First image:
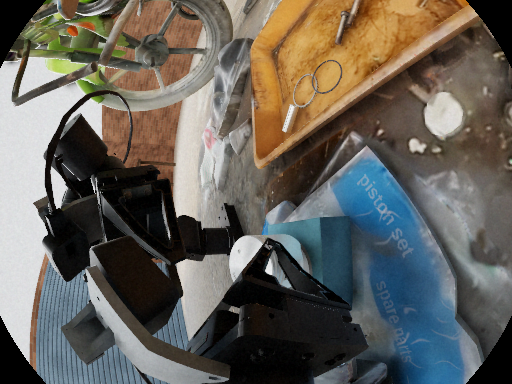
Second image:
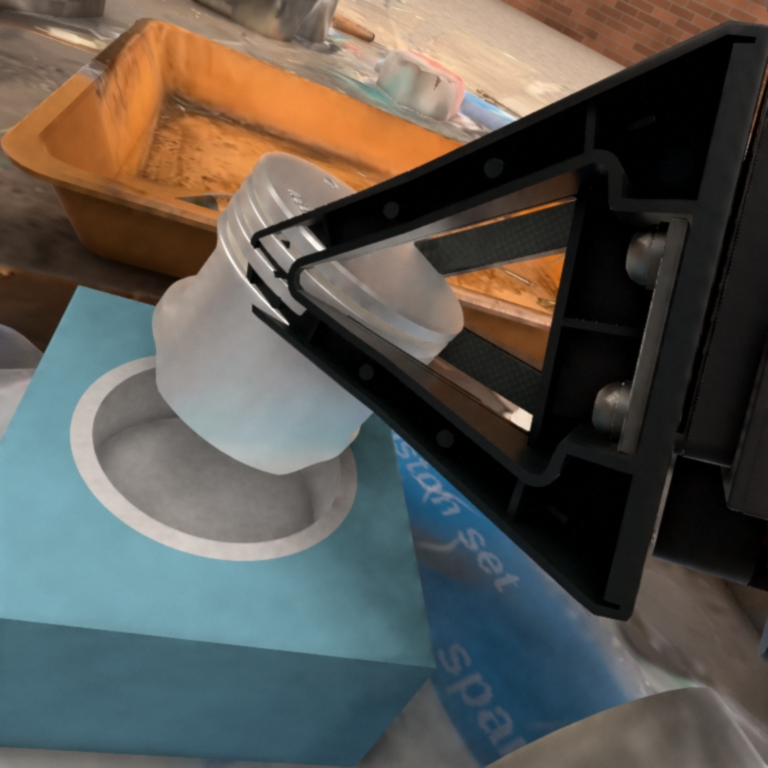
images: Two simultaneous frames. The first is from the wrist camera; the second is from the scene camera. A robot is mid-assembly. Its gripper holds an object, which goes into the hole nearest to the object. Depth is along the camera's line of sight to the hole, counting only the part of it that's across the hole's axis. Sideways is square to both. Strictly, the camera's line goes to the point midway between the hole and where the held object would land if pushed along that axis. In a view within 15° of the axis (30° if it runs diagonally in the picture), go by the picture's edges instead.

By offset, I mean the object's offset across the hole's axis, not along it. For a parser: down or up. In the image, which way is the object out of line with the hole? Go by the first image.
up

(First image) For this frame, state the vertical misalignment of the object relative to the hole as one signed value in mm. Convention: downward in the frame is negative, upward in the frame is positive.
+9.5 mm

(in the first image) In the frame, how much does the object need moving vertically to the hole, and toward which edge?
9.5 mm, toward the bottom edge

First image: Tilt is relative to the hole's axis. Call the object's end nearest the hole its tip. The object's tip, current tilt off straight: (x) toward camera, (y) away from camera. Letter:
y

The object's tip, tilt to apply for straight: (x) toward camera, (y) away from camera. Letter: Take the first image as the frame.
x

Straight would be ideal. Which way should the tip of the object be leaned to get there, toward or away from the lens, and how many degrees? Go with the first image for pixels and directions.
Toward the lens, 16.9°

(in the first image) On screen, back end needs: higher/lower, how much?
Higher, 2.0°

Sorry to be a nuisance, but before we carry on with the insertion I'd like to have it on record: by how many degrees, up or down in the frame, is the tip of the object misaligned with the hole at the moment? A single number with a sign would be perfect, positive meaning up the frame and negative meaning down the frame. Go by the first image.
+2.0°

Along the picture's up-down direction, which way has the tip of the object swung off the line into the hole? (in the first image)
Upward
